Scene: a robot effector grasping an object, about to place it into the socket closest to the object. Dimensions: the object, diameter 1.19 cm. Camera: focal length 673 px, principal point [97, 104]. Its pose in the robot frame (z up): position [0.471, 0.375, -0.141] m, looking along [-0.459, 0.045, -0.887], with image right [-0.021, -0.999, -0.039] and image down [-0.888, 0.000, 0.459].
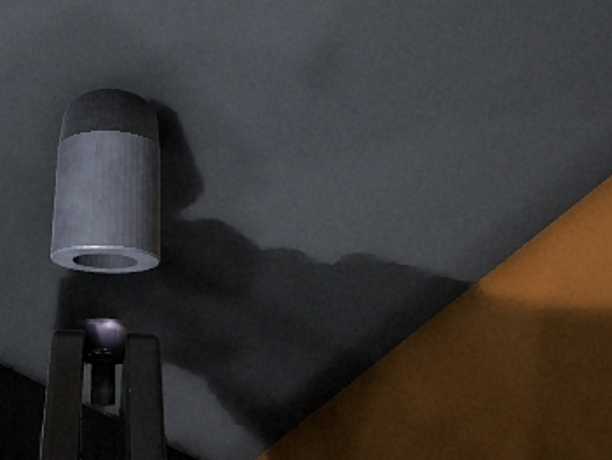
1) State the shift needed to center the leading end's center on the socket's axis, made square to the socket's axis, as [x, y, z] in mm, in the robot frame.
[1.9, 0.1, 1.4]
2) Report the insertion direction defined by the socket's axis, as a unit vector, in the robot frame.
[0.60, -0.02, -0.80]
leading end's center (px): [104, 322]
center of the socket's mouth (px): [105, 261]
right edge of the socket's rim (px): [138, 262]
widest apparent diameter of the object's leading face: 55 px
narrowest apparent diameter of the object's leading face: 11 px
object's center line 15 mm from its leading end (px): [103, 398]
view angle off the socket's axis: 77 degrees
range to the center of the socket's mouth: 15.0 cm
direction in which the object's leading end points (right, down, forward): [0.02, -0.88, 0.48]
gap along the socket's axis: 12 mm
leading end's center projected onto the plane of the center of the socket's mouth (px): [106, 263]
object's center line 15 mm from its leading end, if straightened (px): [101, 399]
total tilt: 3 degrees
